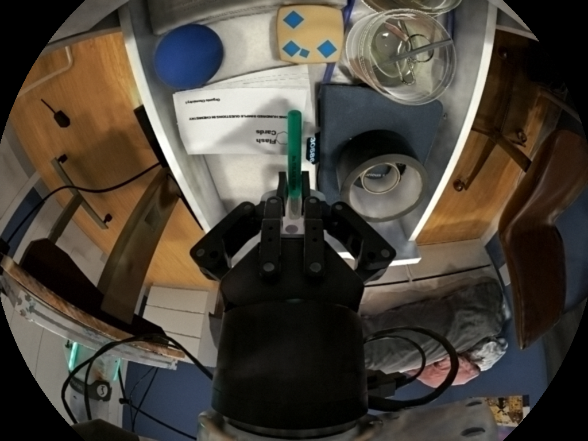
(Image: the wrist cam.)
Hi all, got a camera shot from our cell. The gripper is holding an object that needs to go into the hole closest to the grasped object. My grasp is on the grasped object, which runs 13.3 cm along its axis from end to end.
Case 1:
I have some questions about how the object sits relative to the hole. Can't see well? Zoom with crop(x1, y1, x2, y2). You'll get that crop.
crop(250, 160, 350, 260)
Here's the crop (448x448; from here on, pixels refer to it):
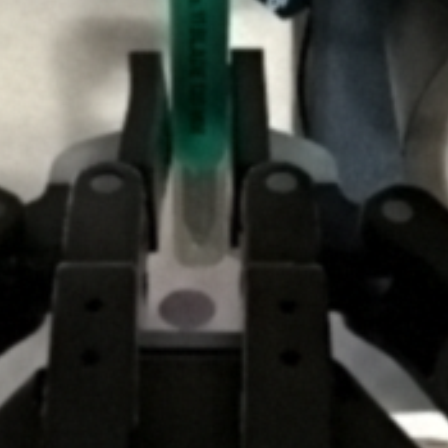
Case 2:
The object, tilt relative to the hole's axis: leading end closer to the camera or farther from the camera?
farther
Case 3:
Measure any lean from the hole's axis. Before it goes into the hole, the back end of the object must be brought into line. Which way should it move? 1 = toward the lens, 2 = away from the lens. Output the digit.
2
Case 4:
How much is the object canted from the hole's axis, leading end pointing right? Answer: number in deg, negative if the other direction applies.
0
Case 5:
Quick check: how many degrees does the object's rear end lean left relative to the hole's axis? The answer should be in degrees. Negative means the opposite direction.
0
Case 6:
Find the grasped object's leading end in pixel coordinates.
(199, 262)
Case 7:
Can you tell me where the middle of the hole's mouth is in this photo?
(187, 308)
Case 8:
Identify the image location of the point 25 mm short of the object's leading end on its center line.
(199, 204)
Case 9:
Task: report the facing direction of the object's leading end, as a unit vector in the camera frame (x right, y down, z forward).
[0.00, 0.55, 0.84]
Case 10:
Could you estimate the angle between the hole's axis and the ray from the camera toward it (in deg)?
38
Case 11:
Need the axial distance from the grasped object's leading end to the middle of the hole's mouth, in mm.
18.9
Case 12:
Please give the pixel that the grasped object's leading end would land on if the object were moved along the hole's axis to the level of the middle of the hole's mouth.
(199, 308)
